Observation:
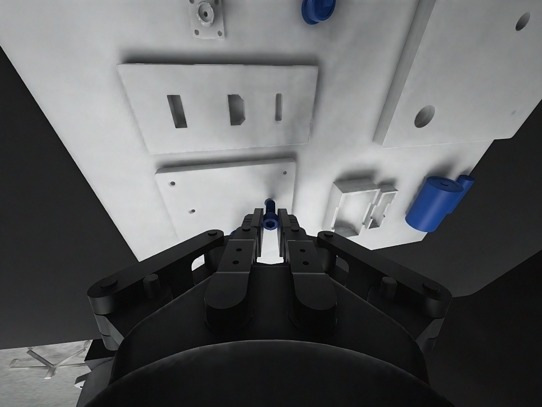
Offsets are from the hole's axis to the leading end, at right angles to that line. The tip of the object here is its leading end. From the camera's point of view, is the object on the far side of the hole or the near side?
The near side

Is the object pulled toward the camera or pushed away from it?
pulled

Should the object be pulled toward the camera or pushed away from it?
pushed

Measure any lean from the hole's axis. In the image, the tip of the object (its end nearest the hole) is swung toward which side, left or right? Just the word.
right

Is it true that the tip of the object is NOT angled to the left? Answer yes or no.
yes

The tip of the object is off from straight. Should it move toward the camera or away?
toward

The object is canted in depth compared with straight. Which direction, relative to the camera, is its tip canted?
Away from the camera
